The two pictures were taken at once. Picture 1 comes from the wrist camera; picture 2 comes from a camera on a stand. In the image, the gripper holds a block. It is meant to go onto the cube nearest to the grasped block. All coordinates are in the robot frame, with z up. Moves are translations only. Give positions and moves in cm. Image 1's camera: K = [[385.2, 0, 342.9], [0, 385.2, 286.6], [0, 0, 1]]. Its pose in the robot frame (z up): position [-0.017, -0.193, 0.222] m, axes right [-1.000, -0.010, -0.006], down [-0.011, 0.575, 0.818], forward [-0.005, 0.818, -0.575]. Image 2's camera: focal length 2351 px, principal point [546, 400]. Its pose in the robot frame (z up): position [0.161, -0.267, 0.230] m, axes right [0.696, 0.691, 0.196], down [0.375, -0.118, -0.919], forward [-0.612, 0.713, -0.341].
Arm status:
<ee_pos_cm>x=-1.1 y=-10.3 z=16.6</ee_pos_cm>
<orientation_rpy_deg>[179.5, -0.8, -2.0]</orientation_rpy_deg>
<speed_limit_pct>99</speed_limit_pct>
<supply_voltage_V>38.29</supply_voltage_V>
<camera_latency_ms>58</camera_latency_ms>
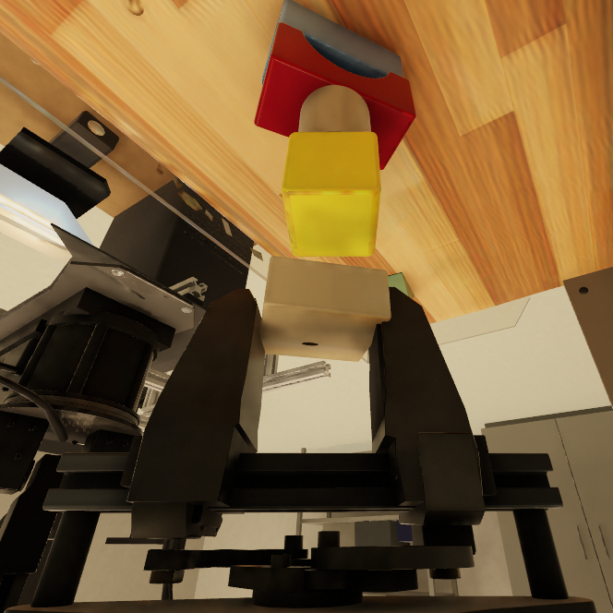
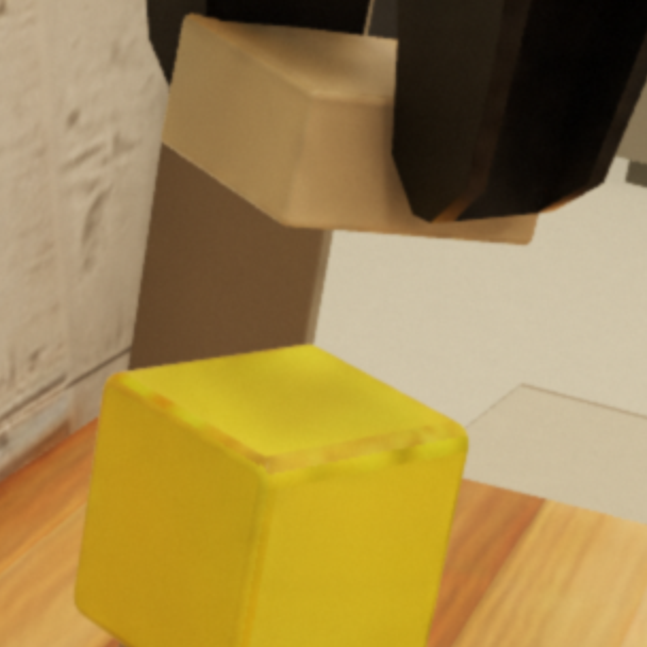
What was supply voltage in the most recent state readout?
38.29 V

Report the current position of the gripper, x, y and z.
x=-1.1 y=-10.3 z=16.6

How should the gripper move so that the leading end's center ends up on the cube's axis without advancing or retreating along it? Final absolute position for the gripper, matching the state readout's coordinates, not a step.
x=-1.4 y=-10.3 z=16.6
